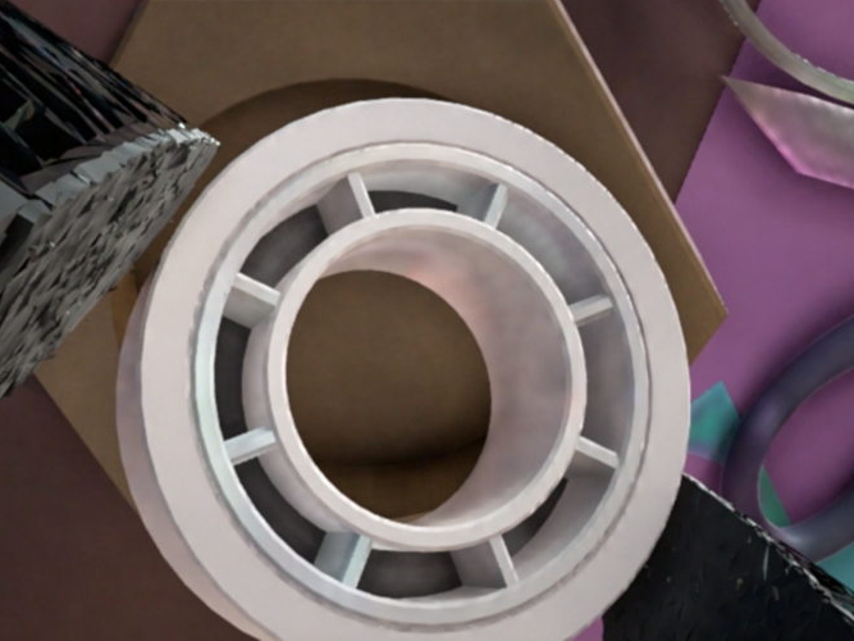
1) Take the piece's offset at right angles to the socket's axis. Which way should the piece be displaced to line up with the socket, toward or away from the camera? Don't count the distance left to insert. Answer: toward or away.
away
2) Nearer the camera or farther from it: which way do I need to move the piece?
Farther from it.
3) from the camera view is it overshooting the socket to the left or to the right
to the right
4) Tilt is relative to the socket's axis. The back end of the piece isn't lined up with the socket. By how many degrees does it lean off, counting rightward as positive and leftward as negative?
+14°
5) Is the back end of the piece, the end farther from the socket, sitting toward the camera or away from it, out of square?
Toward the camera
